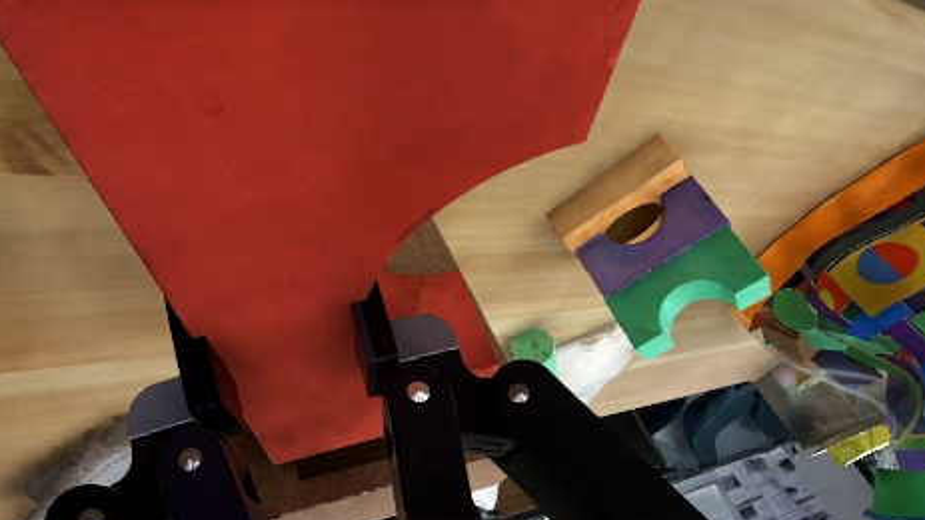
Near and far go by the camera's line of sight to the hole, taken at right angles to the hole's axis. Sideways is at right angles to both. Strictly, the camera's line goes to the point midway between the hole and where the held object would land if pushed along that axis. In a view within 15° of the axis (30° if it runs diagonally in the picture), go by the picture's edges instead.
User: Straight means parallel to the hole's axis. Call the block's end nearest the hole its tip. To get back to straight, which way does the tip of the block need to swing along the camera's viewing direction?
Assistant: Toward the camera

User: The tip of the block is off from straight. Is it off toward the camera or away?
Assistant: away

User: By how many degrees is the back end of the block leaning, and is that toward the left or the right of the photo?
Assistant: 11.8°, toward the left.

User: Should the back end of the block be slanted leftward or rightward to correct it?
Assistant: It should be slanted rightward.

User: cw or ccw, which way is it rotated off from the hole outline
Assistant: cw

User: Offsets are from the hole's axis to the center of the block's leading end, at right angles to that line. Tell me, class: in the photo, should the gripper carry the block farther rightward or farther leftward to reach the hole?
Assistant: It should carry it farther rightward.

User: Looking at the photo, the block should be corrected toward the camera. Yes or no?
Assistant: No
